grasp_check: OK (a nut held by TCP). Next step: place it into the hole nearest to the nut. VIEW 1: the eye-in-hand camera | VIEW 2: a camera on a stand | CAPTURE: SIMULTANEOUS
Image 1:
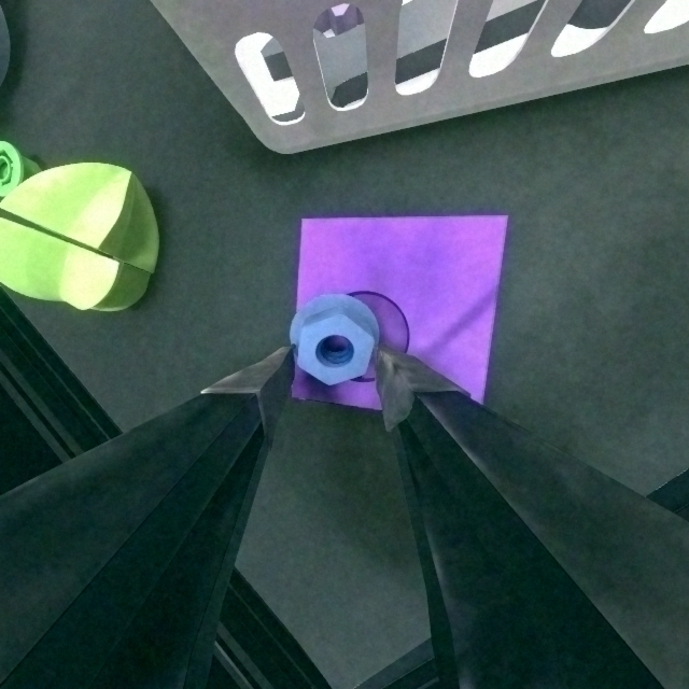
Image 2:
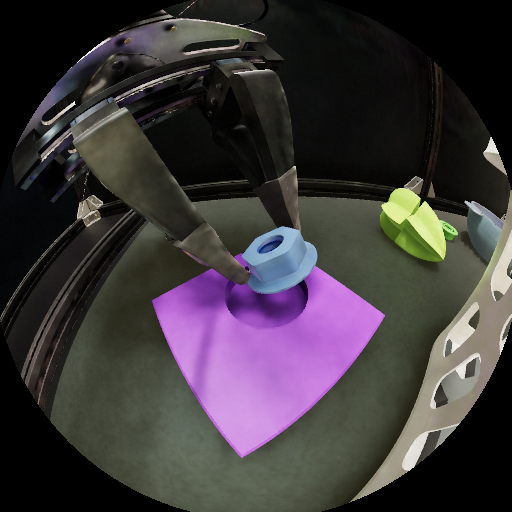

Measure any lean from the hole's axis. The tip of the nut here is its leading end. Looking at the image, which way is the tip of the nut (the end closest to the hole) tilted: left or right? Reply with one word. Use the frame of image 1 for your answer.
left

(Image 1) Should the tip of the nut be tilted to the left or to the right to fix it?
The tip should be tilted to the right.

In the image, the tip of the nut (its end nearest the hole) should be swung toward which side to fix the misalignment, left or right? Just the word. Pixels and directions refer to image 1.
right

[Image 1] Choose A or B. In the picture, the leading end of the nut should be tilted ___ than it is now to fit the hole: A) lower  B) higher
A

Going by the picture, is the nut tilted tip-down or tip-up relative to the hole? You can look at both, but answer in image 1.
tip-up

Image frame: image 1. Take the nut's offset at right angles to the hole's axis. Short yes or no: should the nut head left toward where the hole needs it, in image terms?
No

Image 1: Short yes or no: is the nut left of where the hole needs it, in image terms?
Yes

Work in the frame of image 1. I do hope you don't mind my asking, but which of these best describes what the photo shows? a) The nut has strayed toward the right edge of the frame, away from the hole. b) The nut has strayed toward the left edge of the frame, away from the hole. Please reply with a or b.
b
